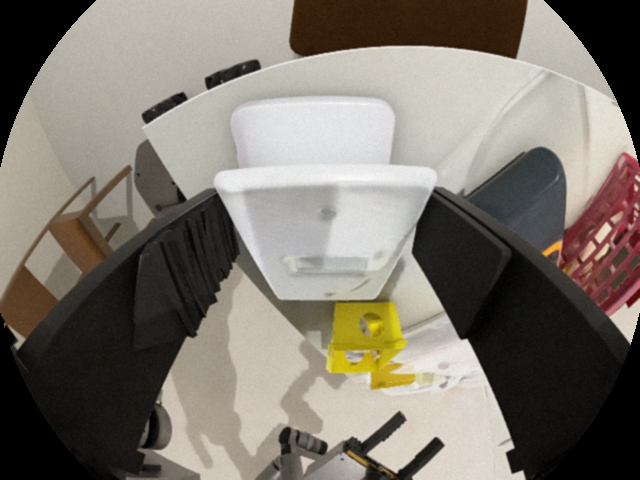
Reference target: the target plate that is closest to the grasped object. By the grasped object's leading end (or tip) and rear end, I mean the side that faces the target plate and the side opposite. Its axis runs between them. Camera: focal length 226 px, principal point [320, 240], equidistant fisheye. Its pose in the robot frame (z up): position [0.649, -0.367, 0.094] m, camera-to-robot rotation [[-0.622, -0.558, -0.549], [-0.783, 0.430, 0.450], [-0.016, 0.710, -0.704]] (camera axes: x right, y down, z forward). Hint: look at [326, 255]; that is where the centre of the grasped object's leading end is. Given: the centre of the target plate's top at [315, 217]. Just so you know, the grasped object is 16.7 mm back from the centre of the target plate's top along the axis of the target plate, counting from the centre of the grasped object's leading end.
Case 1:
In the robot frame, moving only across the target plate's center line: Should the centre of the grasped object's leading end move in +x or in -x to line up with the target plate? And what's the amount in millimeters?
+x, 11.8 mm

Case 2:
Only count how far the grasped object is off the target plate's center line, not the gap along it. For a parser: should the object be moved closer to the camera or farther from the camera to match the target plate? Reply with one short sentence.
It should be moved closer to the camera.

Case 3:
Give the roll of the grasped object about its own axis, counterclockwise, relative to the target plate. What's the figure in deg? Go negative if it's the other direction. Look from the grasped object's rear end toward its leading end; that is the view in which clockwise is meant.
0.4

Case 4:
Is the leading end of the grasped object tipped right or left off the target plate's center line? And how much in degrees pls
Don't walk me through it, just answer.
left, 0.7°

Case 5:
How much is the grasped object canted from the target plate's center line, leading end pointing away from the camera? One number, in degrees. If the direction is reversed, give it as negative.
-11.5

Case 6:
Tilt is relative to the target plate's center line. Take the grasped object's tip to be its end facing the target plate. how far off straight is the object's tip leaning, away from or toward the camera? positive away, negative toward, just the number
-11.5°

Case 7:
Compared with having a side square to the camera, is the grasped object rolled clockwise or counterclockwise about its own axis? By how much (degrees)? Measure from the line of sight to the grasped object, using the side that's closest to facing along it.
clockwise, 0.3°

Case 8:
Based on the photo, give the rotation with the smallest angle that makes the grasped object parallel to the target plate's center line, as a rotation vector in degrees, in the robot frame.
[7, 9, 0]

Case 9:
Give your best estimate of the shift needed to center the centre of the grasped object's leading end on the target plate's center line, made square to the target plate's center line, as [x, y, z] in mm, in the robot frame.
[11.8, -1.6, 0.0]

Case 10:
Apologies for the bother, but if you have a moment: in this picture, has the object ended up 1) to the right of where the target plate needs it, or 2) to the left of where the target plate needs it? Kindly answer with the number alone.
1

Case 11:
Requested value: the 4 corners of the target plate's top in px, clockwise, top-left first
[226, 109], [398, 104], [366, 281], [270, 281]

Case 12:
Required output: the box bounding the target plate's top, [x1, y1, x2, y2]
[226, 104, 398, 281]

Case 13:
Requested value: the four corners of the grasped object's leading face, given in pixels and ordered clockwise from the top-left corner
[211, 168], [440, 165], [377, 293], [276, 294]

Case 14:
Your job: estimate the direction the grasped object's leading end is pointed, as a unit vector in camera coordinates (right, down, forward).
[0.00, -0.84, 0.55]

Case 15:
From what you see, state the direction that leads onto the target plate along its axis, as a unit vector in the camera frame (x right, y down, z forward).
[0.02, -0.71, 0.70]

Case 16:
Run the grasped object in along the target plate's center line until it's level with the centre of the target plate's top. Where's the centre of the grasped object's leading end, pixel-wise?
[326, 232]

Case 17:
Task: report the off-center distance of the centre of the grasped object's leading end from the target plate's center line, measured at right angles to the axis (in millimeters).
11.9 mm
